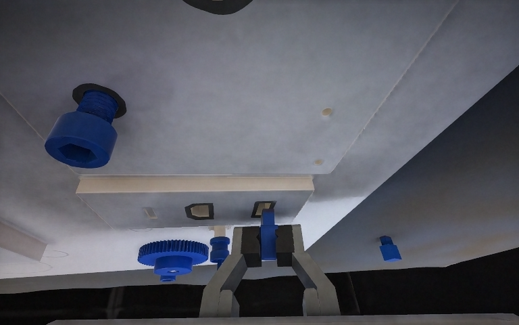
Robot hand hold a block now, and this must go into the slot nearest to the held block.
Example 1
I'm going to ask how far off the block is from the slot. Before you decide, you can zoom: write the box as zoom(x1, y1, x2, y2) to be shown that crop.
zoom(230, 180, 330, 280)
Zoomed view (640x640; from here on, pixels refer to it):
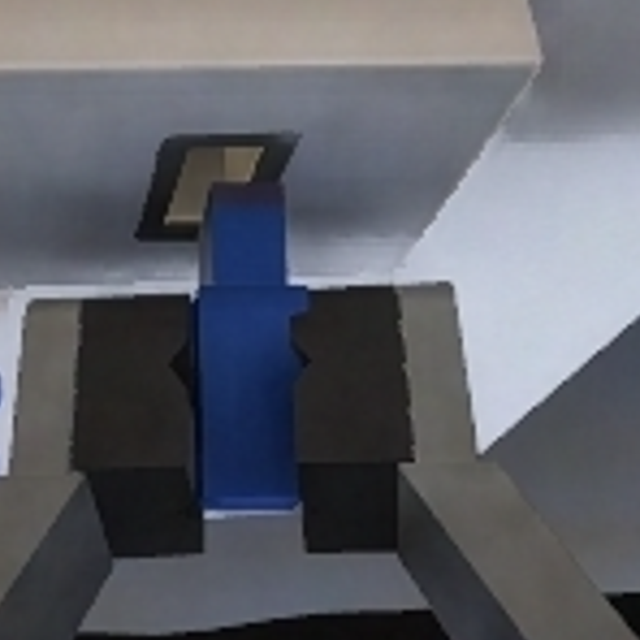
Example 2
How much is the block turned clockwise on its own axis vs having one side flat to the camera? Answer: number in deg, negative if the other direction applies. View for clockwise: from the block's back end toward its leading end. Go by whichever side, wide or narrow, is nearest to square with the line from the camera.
6
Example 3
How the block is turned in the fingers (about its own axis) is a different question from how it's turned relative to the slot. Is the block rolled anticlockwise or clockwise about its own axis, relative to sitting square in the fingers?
Clockwise
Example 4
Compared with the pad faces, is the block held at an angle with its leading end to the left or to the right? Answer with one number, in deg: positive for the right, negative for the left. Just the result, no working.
0
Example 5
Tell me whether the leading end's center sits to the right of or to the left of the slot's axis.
Right
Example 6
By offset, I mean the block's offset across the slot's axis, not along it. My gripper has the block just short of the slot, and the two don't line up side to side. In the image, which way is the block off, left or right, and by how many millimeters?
Right, 2.2 mm
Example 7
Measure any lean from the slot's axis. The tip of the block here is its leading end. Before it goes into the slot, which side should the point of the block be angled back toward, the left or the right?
It should be angled back toward the left.
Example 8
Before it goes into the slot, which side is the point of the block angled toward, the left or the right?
It's angled toward the right.
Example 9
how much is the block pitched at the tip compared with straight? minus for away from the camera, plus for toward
+5°
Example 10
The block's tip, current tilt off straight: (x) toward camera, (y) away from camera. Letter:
x
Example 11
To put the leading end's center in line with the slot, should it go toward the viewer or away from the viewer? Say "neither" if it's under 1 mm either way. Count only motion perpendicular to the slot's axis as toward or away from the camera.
Toward
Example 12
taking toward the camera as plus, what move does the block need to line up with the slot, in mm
+2.3 mm
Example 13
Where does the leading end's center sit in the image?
(237, 213)
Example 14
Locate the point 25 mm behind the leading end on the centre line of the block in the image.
(247, 493)
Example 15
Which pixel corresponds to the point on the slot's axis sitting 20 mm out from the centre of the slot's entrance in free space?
(235, 405)
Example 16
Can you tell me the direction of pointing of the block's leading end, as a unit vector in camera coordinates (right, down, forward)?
[-0.02, -0.87, 0.49]
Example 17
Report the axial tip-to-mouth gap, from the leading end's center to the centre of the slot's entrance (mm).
1.6 mm
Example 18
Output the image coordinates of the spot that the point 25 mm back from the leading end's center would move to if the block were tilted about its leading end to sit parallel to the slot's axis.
(269, 487)
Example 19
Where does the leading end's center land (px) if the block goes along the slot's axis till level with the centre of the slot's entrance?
(235, 197)
